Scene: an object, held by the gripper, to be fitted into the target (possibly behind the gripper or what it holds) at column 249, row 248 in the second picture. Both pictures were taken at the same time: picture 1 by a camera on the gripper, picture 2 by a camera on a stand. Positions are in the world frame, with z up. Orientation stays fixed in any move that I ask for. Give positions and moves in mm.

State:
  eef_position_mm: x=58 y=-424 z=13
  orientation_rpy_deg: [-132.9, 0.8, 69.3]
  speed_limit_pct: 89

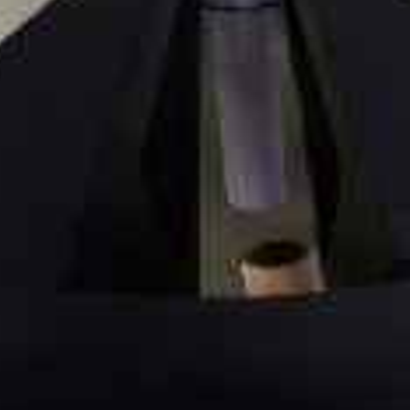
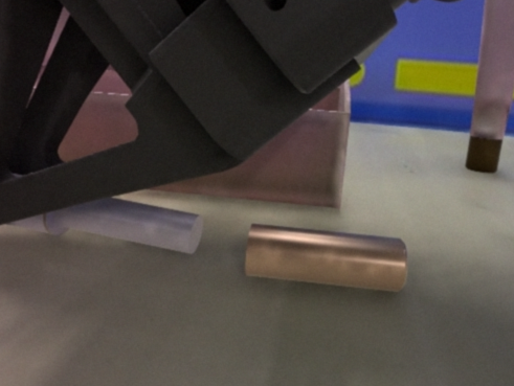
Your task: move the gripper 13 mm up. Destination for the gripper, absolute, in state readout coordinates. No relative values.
x=58 y=-424 z=26
